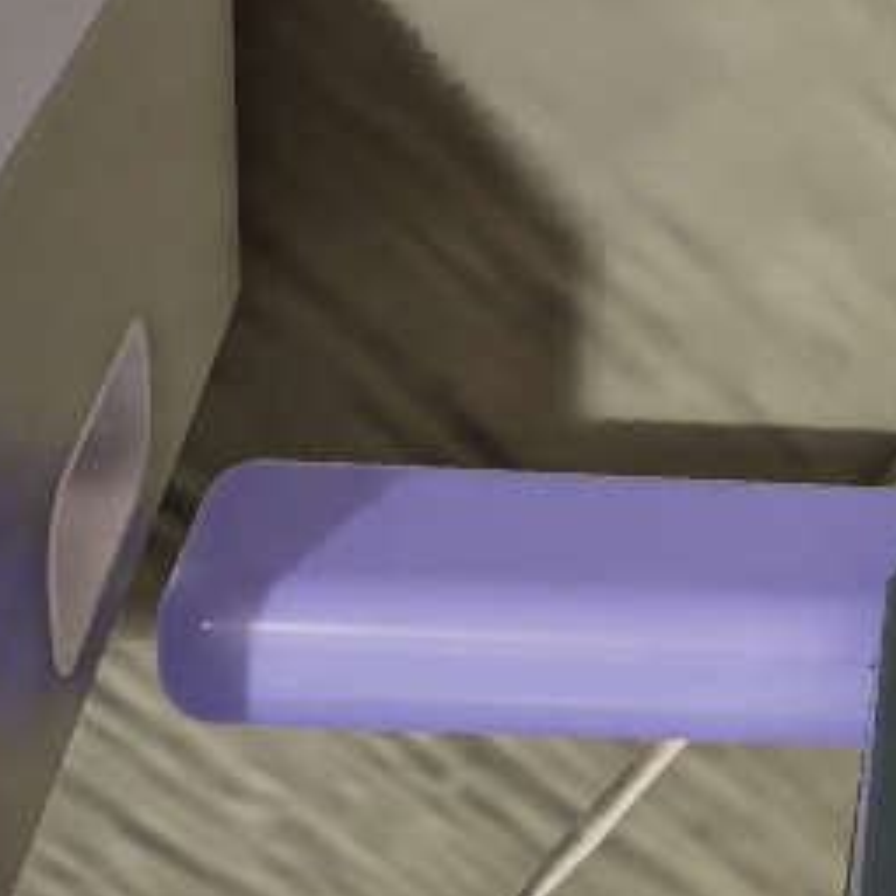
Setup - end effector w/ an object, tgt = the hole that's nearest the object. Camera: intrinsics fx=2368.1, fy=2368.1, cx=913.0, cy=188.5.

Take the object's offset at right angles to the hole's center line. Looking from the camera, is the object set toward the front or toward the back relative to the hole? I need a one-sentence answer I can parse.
It is set toward the back.
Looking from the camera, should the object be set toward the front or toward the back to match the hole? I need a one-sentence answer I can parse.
It should be set toward the front.
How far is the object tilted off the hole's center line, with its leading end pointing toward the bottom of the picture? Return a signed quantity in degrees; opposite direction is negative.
0
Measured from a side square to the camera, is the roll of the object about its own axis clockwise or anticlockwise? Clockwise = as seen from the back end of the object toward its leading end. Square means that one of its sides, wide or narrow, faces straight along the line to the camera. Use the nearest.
Anticlockwise
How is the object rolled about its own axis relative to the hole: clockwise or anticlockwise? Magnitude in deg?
7° clockwise
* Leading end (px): (179, 584)
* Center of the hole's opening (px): (103, 488)
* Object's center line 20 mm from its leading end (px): (482, 596)
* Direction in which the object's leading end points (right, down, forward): [-0.99, -0.06, -0.11]
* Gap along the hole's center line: 3 mm
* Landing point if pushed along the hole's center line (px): (138, 582)
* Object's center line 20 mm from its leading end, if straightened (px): (482, 596)
